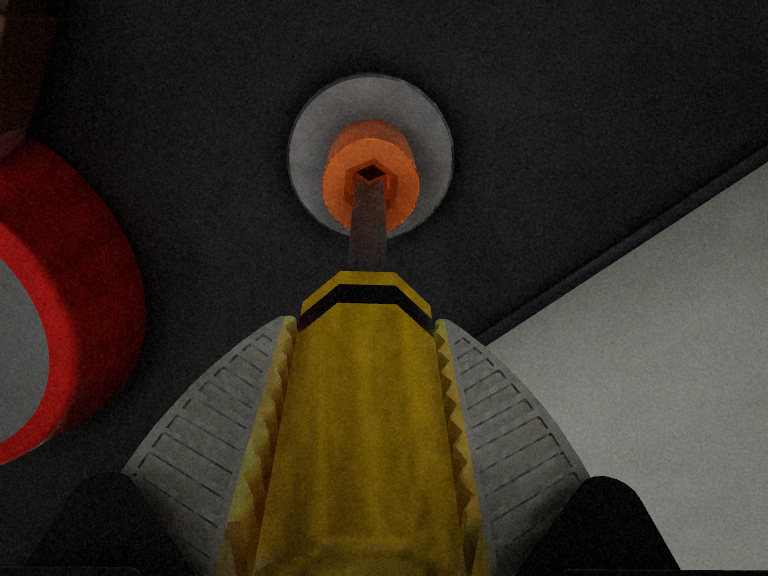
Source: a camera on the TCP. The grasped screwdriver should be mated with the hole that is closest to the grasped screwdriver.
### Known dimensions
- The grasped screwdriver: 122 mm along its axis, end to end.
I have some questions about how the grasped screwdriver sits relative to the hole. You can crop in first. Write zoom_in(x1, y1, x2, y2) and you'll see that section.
zoom_in(310, 140, 410, 240)
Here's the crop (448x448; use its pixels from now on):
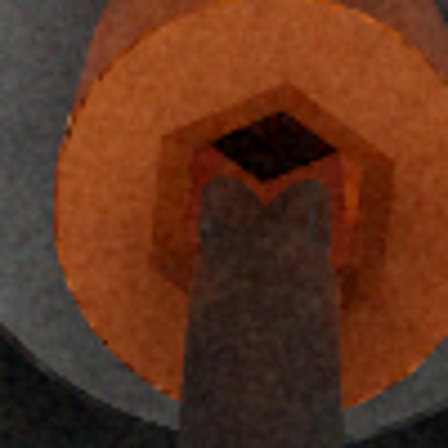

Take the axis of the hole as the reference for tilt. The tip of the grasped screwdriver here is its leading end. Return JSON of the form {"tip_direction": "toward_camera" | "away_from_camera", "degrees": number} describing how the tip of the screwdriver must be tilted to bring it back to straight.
{"tip_direction": "away_from_camera", "degrees": 7}

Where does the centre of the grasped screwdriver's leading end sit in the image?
(265, 224)

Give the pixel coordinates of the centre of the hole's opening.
(271, 215)

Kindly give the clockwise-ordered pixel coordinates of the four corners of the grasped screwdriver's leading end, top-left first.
(207, 166), (327, 170), (323, 281), (205, 277)

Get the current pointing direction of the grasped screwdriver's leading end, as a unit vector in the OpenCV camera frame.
[-0.01, -0.53, 0.85]

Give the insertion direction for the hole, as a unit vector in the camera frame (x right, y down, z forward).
[-0.02, -0.42, 0.91]

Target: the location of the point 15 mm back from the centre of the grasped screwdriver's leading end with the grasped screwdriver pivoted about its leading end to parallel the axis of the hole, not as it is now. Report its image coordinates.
(265, 295)

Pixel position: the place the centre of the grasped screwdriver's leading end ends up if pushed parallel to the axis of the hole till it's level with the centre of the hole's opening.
(265, 216)
